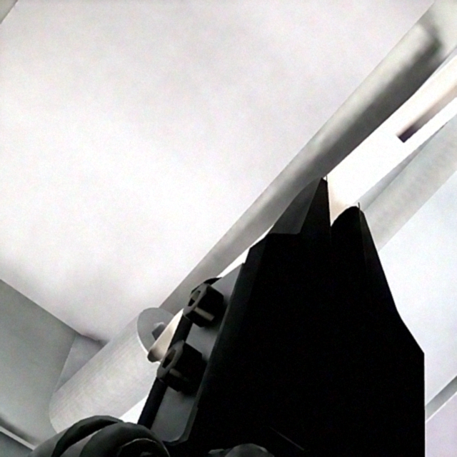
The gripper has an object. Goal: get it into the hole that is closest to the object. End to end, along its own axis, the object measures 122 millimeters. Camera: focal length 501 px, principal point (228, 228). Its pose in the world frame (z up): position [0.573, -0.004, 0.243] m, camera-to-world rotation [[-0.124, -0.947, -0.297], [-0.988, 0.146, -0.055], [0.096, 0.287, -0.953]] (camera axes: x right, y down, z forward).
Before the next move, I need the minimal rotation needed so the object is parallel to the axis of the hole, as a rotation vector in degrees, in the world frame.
[0, 0, -1]
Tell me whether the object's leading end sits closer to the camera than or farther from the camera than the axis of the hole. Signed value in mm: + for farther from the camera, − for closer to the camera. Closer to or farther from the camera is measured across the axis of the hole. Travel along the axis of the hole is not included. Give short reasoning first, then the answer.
Leading end at (151, 358), hole at (165, 336)
Gap along the axis ≈ 1.4 mm
Pushed straight in, it lands at (148, 360)
Its miss has a component of 28.8 px closer to the camera
Scale that way ≈ 2.45 px/mm
Offset = 28.8 / 2.45 = 11.8 mm
So: -11.8
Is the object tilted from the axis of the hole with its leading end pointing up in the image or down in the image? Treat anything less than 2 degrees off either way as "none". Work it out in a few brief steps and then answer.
Leading end at (151, 358)
50 mm back along its center line: (281, 241)
If it were straight, that would be at (283, 244)
The difference has a component of 3.5 px up in the image
At about 4.55 px/mm, that's 3.5 / 4.55 = 0.8 mm
Its tail end leans asin(0.8 / 50) = 1° that way, so its leading end points down in the image
So: none
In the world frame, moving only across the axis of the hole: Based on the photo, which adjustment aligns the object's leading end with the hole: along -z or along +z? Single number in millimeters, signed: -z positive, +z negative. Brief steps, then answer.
Move down in the image ≈ -2.0 mm, along [-0.77, -0.53, 0.36]
Move farther from the camera ≈ 11.7 mm, along [-0.09, -0.46, -0.88]
z: -2.0 × 0.36 + 11.7 × -0.88 = -11.0 mm
So: 11.0
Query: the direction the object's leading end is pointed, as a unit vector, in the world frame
[-0.65, 0.70, -0.30]
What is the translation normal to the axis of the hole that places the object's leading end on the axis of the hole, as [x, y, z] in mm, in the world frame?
[0.4, -4.4, -11.1]
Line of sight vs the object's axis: 48 degrees
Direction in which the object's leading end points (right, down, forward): [-0.64, 0.63, 0.44]
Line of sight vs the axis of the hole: 50 degrees
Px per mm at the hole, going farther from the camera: 2.3
